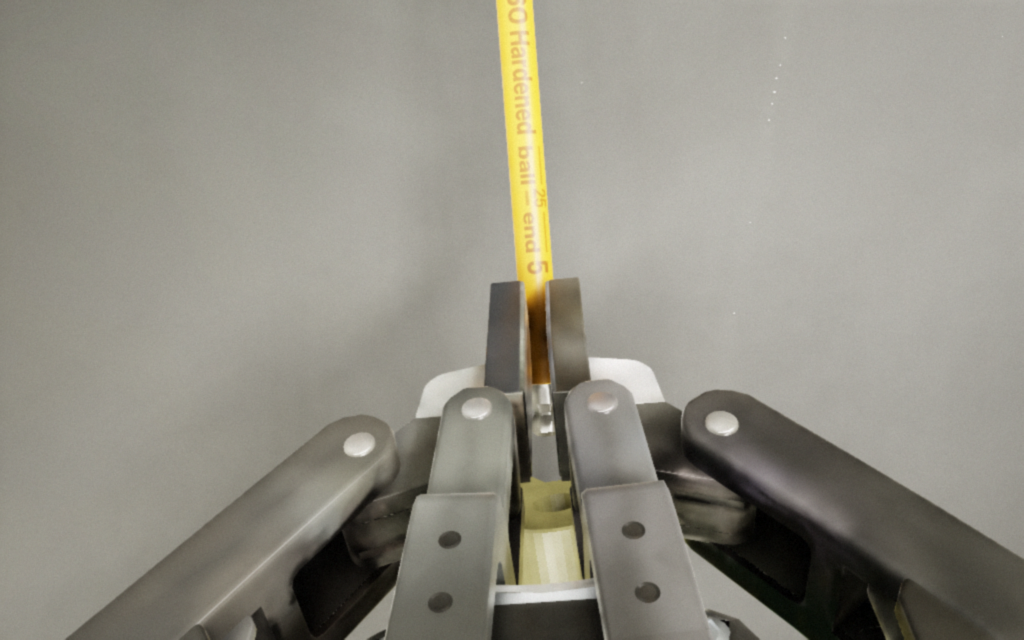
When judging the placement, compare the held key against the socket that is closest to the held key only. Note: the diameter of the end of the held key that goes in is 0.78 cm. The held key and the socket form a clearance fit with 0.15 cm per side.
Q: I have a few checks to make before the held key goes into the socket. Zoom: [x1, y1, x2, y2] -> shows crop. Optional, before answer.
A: [400, 290, 690, 580]
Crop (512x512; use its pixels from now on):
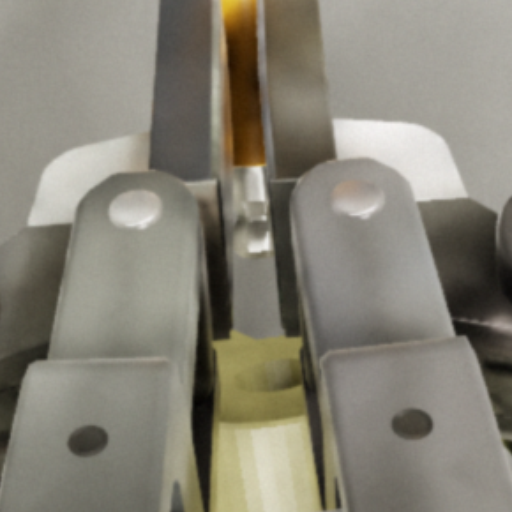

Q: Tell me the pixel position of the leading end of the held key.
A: (259, 255)

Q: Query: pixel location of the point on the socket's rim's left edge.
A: (232, 381)

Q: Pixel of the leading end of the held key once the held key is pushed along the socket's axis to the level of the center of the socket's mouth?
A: (279, 380)

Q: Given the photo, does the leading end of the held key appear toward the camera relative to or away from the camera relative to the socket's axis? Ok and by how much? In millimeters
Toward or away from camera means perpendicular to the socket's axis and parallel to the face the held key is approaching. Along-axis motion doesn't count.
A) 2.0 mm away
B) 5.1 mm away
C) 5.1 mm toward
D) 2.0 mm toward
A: D

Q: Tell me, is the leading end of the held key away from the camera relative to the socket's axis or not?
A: no

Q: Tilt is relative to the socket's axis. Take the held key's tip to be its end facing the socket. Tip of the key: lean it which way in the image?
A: Right

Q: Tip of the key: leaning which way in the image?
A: Left

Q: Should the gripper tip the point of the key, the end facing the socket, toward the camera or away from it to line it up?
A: Away from it

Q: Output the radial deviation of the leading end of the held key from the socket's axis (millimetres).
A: 2.1 mm
